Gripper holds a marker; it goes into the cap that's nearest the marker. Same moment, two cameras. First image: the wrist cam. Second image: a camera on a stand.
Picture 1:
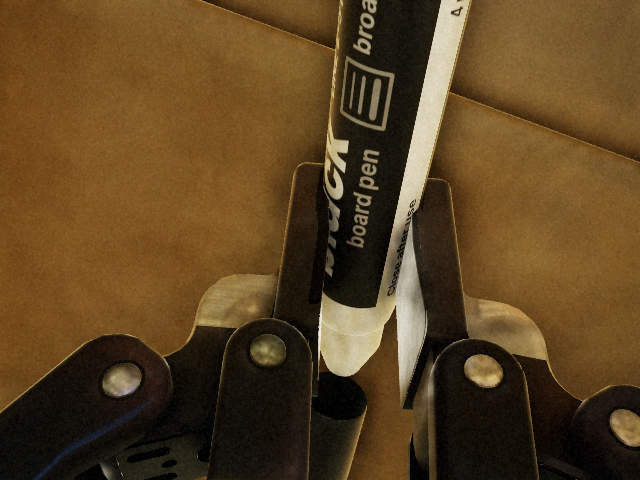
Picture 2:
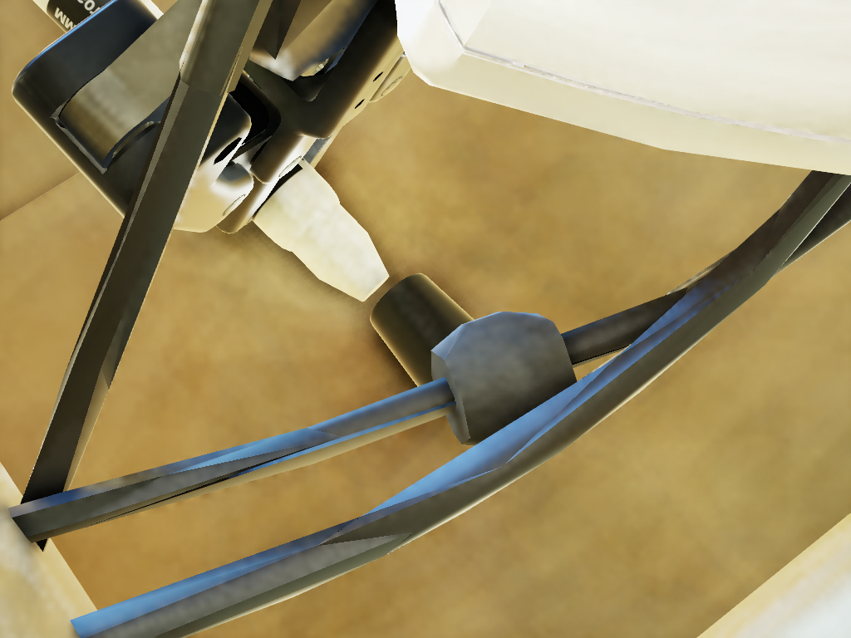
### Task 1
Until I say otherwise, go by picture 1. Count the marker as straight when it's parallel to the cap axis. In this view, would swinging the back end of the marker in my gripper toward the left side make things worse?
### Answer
Yes
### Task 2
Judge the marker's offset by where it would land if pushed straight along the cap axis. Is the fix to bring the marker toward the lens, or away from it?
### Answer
Toward the lens, 5 mm.
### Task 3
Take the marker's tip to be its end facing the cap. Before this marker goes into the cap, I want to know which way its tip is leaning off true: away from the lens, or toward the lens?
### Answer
Away from the lens
